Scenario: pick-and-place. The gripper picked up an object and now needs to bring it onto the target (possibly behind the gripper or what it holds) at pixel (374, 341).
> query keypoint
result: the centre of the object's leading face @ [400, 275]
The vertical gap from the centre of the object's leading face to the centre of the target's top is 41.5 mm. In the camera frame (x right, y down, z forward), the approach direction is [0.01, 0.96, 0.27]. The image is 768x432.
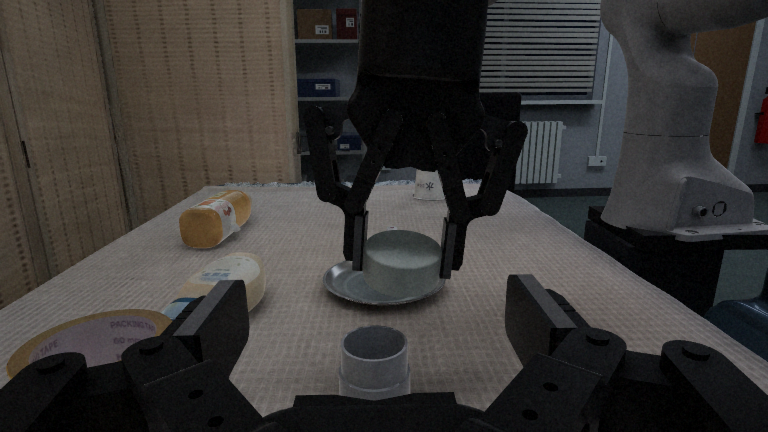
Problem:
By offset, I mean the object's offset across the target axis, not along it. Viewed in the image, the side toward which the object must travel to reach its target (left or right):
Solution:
Left

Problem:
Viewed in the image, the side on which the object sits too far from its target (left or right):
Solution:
Right

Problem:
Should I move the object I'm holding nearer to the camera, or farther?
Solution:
I should move it nearer.

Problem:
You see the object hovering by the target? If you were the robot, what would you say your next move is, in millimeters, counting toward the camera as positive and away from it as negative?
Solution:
+15 mm

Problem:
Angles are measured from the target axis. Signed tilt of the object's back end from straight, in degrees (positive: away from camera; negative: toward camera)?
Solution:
-10°

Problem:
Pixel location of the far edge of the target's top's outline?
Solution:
[375, 325]

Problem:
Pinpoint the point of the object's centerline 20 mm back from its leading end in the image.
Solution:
[403, 249]

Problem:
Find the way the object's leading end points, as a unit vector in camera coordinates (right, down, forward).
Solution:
[-0.06, 0.90, 0.42]

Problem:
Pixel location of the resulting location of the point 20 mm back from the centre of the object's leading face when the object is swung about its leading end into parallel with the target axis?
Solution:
[400, 247]

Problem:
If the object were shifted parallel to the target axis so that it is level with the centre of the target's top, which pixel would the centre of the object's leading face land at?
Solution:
[400, 330]
